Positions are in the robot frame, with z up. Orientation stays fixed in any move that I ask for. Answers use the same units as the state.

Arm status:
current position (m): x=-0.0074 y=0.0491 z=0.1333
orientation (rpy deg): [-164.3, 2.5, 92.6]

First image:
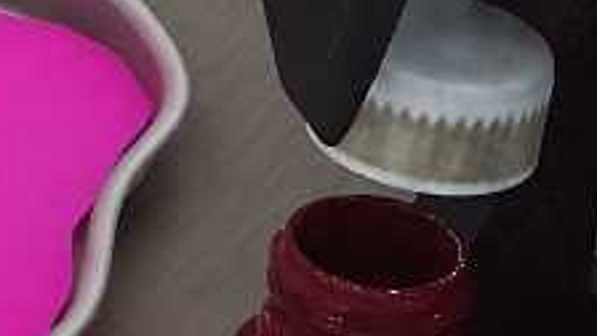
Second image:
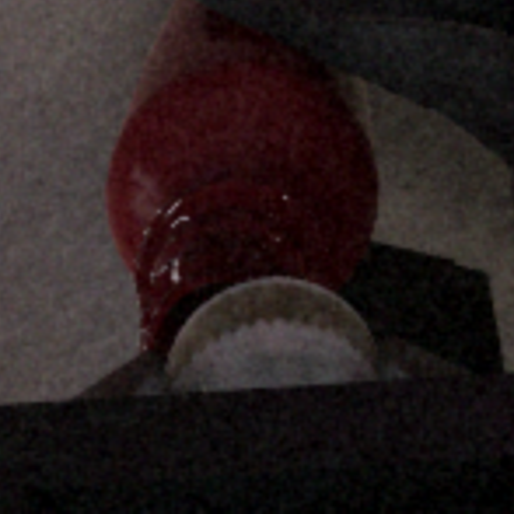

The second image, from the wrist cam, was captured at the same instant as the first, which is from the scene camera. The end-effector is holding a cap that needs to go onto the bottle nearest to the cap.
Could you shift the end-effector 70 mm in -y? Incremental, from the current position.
x=0.0000 y=-0.0700 z=0.0000
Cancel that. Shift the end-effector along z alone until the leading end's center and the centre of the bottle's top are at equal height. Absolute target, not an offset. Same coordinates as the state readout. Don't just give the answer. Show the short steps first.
Now at x=-0.0074 y=0.0491 z=0.1333
Move by x=0.0000 y=0.0000 z=-0.0120
x: -0.0074 + 0.0000 = -0.0074
y: 0.0491 + 0.0000 = 0.0491
z: 0.1333 - 0.0120 = 0.1213
Final answer: x=-0.0074 y=0.0491 z=0.1213
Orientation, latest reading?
[-164.3, 2.5, 92.6]
